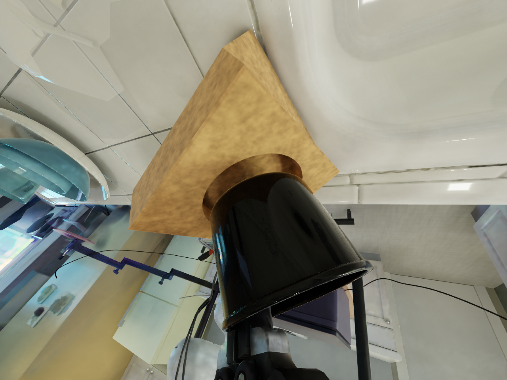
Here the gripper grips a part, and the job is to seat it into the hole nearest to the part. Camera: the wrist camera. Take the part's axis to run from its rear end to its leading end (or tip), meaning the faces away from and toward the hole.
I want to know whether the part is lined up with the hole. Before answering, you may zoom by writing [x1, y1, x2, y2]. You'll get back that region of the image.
[170, 90, 400, 320]
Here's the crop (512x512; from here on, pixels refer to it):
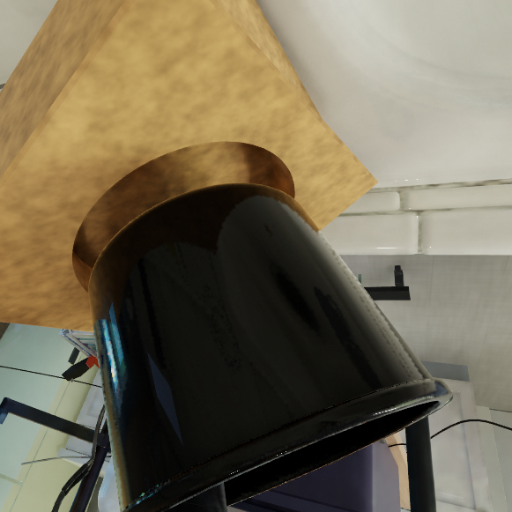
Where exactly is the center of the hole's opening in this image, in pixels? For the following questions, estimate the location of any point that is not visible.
(191, 240)
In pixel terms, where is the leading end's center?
(198, 259)
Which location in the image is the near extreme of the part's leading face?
(166, 195)
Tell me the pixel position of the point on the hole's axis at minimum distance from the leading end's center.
(200, 258)
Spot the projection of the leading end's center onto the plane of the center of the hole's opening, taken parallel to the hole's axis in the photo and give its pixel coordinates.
(189, 241)
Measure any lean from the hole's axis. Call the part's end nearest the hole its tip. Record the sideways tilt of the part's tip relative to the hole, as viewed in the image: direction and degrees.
Right, 3°
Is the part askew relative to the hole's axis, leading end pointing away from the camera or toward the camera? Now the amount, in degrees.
toward, 1°
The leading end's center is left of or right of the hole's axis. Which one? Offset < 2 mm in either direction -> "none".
none
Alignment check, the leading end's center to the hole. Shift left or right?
right
